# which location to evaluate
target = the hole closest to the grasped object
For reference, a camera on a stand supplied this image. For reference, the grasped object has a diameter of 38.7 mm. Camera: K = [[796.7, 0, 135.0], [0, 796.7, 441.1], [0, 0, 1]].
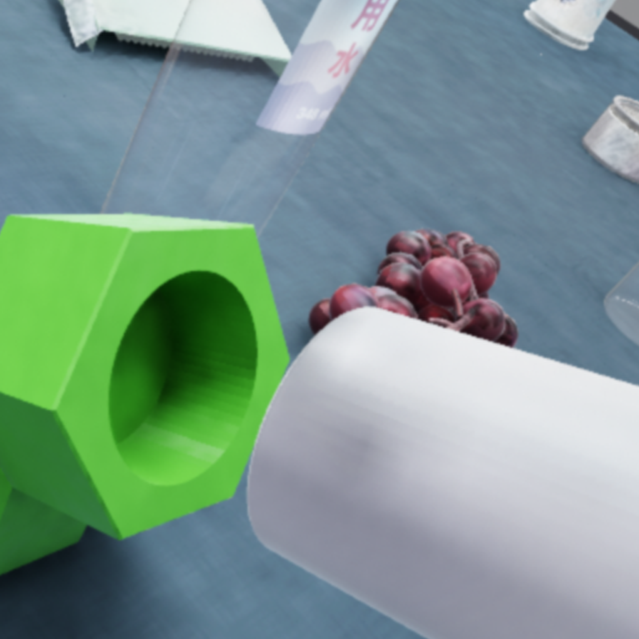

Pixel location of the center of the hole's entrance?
(189, 381)

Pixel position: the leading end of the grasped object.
(326, 432)

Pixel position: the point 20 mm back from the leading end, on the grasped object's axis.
(452, 486)

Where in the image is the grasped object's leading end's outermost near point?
(260, 415)

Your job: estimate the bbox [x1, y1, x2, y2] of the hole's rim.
[108, 270, 257, 485]

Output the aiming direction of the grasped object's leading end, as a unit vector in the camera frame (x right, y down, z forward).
[-0.70, -0.37, 0.62]

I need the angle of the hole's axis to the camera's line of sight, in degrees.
50°

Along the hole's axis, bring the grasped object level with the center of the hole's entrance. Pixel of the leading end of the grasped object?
(163, 385)

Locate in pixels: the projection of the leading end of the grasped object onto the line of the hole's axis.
(351, 425)

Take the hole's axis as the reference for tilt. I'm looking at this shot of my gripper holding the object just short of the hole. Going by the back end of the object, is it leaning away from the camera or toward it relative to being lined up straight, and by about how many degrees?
Away from the camera, 3°

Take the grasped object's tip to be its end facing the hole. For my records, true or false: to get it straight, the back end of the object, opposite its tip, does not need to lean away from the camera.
True

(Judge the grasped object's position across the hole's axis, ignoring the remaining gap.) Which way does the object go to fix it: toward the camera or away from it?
Away from the camera, 6.6 mm.

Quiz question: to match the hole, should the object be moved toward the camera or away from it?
Away from it

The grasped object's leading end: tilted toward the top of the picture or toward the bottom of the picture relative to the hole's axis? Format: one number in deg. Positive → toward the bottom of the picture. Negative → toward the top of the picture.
-7

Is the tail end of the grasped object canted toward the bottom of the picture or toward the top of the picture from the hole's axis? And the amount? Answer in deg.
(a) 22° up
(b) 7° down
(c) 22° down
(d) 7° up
b

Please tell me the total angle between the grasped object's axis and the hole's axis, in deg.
7°
